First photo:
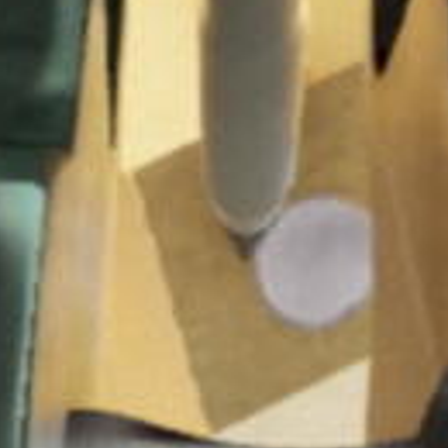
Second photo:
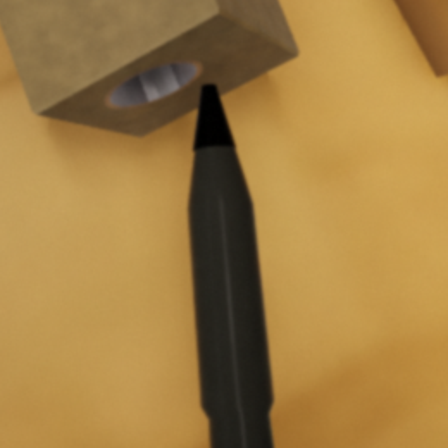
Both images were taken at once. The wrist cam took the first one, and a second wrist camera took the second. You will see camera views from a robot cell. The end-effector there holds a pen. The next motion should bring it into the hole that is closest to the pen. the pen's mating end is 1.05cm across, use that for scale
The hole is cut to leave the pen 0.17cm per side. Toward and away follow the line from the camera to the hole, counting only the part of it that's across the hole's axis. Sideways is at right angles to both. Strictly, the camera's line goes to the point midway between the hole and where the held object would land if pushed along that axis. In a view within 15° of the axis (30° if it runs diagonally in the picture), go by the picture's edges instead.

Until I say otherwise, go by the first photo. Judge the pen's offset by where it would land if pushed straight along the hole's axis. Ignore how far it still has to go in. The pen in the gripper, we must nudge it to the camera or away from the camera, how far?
To the camera, 4.3 mm.
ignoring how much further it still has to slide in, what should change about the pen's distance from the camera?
make it closer
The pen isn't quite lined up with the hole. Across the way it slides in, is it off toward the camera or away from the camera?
away
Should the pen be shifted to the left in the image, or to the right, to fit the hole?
It should be shifted to the right.
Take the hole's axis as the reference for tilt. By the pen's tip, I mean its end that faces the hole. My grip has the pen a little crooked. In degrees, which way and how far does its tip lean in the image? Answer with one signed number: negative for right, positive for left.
15.9°
